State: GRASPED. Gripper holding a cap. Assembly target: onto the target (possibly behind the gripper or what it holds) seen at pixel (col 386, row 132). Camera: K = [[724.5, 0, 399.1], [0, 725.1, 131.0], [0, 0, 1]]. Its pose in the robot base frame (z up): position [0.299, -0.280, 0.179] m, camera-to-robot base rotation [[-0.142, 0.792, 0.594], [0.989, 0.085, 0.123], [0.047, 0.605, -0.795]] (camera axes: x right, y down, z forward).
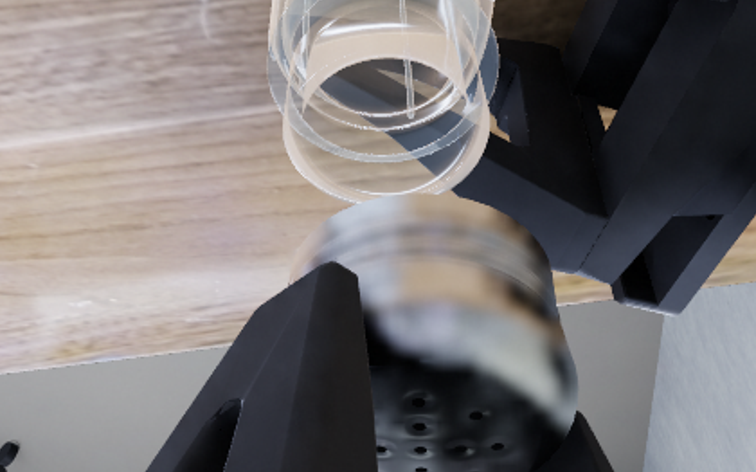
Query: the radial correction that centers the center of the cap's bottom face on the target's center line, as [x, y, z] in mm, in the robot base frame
[-7.9, -4.6, 0.0]

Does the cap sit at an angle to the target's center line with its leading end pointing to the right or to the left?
Right

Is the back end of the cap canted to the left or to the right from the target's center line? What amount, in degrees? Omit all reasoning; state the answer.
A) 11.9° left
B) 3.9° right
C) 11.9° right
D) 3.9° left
D

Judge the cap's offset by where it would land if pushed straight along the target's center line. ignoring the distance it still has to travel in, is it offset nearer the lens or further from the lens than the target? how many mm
further from the lens, 9 mm

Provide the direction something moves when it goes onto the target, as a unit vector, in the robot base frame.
[0.00, 0.00, -1.00]

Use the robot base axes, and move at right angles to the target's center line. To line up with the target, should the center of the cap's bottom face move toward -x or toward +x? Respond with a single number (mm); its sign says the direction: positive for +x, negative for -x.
-8

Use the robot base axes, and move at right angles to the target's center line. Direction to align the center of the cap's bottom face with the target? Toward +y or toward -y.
-y
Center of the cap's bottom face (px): (420, 290)
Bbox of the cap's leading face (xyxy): [290, 191, 552, 369]
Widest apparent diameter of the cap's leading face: 262 px
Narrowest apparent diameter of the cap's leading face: 177 px
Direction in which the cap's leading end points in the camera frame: [0.02, -0.60, 0.80]
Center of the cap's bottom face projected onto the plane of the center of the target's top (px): (410, 176)
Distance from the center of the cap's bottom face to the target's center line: 9 mm
